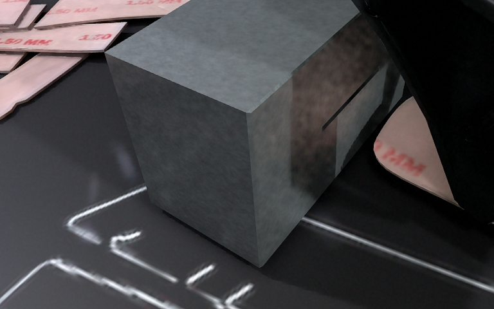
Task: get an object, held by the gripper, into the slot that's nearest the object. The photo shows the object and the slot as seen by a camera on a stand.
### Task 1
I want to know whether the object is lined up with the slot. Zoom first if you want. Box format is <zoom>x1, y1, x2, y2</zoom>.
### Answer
<zoom>280, 40, 470, 230</zoom>
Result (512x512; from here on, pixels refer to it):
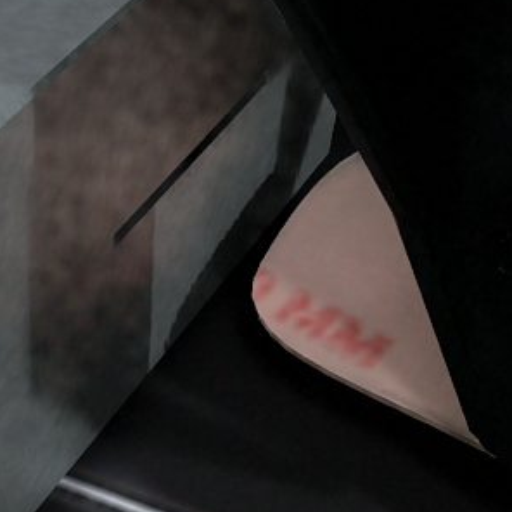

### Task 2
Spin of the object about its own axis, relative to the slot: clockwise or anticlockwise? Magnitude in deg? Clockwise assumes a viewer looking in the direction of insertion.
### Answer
Anticlockwise, 14°

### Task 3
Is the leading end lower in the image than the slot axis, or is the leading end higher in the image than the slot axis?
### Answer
Lower

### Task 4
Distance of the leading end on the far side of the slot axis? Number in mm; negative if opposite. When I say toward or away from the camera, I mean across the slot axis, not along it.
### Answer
22.6

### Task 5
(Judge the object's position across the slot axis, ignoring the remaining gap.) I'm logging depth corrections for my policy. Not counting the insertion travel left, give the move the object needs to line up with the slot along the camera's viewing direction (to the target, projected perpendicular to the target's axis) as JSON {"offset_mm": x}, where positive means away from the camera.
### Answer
{"offset_mm": -22.6}

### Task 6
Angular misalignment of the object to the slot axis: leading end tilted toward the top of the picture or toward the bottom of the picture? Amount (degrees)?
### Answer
Down, 1°

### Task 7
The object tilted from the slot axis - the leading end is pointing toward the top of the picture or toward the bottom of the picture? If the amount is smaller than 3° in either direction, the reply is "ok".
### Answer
ok

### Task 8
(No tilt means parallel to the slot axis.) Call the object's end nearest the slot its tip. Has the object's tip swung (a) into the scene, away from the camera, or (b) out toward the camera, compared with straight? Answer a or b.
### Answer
a

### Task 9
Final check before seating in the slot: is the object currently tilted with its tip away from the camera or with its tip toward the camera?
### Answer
It is tilted with its tip 4° away from the camera.
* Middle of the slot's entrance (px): (195, 153)
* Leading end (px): (286, 225)
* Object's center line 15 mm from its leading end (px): (386, 260)

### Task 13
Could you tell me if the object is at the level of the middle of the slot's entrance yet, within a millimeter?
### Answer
No
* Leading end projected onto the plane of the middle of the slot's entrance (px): (230, 204)
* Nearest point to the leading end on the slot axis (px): (257, 176)
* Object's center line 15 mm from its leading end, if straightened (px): (386, 262)
